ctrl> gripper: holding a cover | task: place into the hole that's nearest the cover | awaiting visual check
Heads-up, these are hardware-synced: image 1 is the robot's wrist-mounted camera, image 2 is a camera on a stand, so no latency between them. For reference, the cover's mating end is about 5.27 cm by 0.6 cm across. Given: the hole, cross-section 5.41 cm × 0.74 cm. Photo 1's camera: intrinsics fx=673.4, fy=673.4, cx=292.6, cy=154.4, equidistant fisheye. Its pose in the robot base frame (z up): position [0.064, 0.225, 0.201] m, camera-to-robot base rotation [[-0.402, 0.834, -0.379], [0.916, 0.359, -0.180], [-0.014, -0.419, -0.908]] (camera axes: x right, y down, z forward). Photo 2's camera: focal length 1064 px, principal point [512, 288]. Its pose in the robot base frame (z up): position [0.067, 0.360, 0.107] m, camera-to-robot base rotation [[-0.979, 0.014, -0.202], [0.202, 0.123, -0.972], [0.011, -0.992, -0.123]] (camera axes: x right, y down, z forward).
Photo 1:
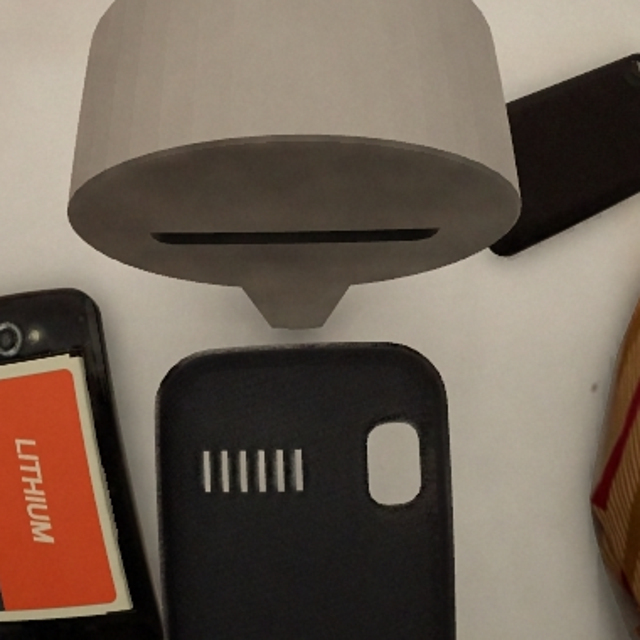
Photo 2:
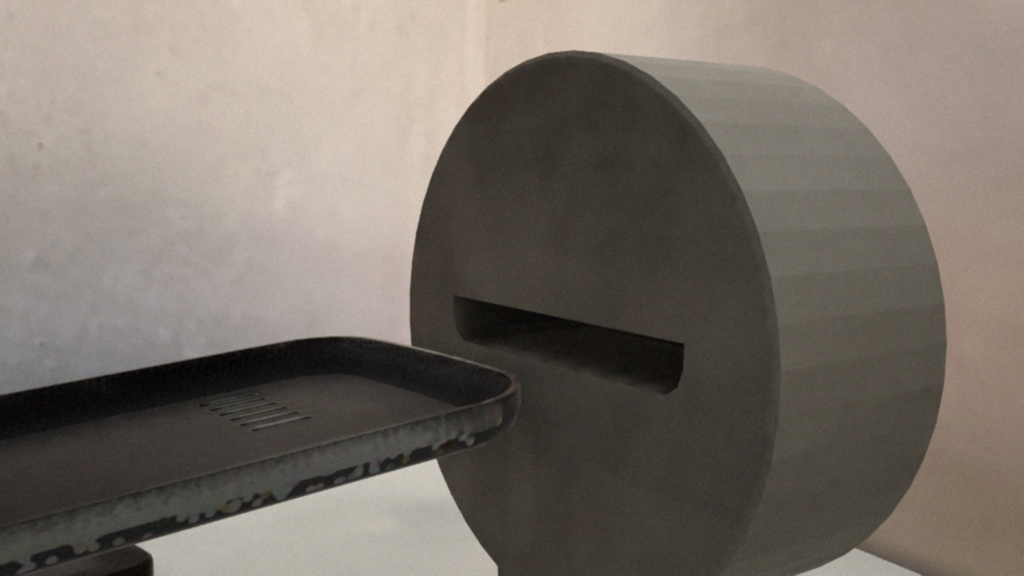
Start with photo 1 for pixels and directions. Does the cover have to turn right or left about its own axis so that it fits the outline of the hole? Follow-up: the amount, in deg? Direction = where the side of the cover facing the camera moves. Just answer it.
Right, 1°

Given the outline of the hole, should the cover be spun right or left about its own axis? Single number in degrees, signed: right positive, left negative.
1

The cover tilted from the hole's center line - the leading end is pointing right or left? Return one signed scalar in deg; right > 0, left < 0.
-1

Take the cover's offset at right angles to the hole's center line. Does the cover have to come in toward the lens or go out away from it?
in

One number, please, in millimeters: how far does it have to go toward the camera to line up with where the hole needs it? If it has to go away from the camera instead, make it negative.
+2.2 mm

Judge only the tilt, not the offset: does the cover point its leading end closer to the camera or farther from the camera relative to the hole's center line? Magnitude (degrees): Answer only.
Closer, 5°

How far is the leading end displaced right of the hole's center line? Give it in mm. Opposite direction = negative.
0.4
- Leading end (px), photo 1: [298, 344]
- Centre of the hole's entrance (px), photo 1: [294, 237]
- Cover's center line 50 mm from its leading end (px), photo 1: [308, 606]
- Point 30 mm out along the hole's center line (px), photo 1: [297, 397]
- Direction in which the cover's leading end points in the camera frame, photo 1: [-0.04, -0.94, 0.34]
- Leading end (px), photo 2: [440, 370]
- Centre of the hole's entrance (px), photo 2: [552, 340]
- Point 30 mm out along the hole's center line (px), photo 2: [374, 361]
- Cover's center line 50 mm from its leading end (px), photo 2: [63, 457]
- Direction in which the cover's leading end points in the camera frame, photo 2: [0.79, -0.15, 0.59]
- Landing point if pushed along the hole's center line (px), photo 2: [553, 355]
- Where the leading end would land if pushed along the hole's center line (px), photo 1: [296, 241]

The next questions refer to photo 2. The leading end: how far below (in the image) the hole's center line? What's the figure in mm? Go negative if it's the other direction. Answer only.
2.2

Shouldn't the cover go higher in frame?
Yes
